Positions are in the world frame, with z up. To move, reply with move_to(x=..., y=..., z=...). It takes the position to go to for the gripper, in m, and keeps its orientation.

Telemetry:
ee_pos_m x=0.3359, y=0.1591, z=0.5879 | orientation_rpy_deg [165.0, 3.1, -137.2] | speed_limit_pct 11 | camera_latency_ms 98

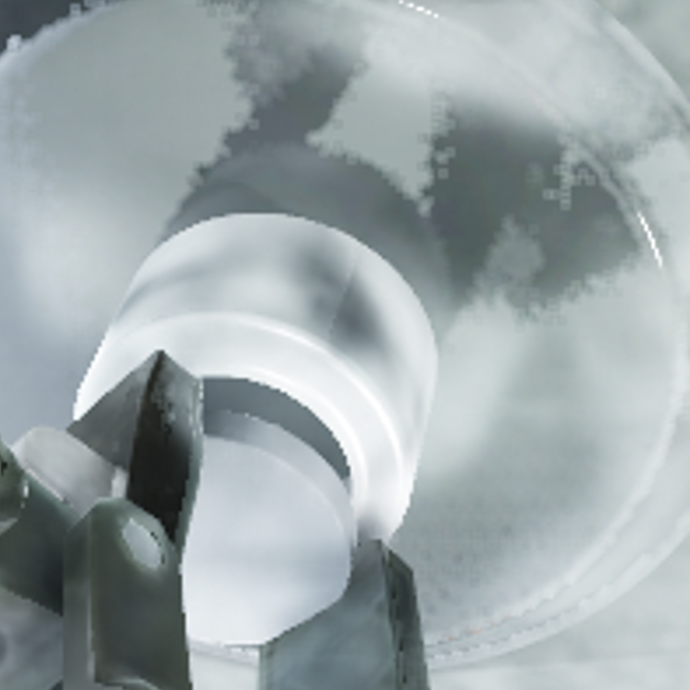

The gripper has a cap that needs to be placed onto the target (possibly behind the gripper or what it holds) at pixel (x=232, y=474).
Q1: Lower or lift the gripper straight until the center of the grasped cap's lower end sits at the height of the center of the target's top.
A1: move_to(x=0.3359, y=0.1591, z=0.5857)
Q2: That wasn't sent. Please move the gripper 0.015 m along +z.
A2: move_to(x=0.3359, y=0.1591, z=0.6029)
